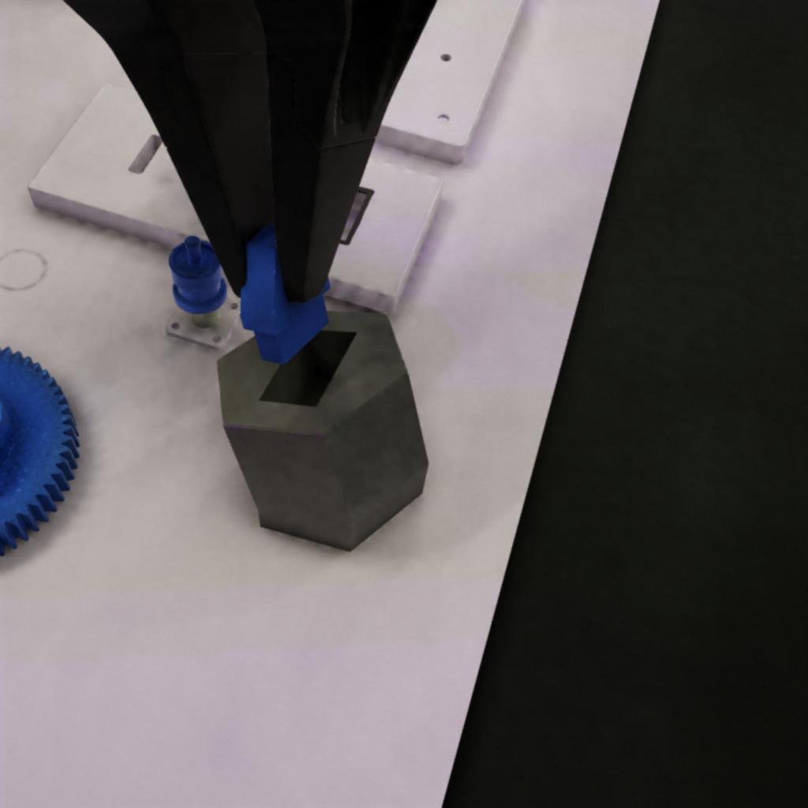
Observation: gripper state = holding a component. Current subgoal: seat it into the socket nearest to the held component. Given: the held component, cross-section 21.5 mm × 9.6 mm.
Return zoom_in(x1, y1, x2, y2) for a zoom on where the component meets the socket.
zoom_in(170, 210, 430, 470)
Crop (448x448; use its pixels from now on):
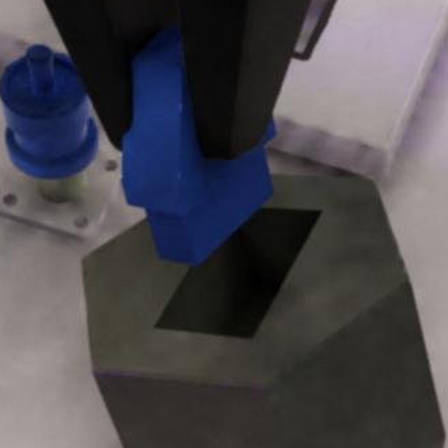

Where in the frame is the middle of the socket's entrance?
(238, 268)

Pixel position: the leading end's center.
(217, 225)

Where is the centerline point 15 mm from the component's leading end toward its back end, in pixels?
(193, 126)

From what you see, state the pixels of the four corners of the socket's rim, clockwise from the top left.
(226, 205), (322, 210), (252, 338), (150, 329)

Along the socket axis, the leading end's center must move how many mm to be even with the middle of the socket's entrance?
8.8 mm

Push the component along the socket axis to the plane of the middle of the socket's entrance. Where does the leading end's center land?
(233, 275)

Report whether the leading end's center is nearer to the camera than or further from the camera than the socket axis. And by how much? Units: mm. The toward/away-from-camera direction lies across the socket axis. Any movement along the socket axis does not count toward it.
nearer, 1.2 mm

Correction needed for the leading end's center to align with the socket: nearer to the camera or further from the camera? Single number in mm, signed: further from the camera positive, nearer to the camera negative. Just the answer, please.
1.2

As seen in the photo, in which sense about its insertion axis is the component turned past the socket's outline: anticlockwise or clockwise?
clockwise

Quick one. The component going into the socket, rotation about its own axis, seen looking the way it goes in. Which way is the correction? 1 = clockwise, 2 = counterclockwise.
2

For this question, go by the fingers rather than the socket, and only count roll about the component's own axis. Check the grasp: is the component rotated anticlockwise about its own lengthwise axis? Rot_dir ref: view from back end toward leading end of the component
no

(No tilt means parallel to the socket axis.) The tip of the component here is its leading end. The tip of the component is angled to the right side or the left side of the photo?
It is angled to the left side.

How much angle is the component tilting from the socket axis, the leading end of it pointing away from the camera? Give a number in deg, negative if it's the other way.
-4.6

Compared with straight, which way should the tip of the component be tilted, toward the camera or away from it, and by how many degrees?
Away from the camera, 4.6°

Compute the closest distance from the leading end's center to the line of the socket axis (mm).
1.6 mm
